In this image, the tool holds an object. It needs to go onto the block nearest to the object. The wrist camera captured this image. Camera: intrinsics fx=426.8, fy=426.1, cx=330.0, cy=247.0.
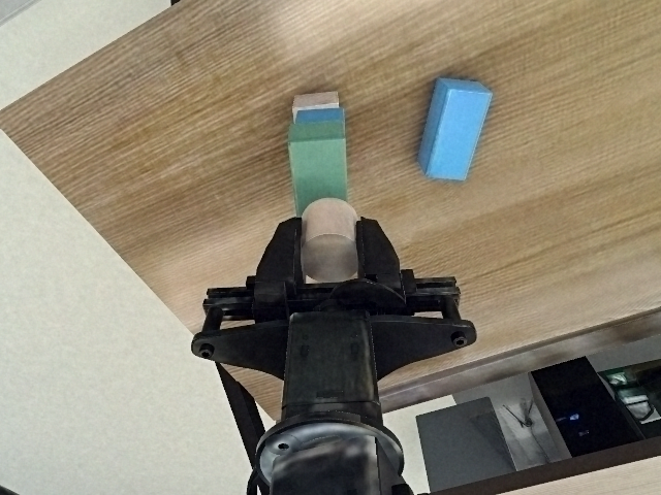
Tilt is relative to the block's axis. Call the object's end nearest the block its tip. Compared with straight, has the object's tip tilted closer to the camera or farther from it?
Closer to the camera.

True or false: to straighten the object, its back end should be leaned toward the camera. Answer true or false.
true

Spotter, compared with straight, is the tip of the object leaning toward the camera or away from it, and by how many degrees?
Toward the camera, 2.8°

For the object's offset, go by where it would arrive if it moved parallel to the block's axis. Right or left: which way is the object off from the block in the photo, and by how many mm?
Right, 4.7 mm

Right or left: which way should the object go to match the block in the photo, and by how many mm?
Left, 4.7 mm

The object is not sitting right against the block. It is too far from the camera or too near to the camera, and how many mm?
Too far from the camera, by 1.4 mm.

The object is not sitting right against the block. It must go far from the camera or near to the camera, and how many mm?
Near to the camera, by 1.4 mm.
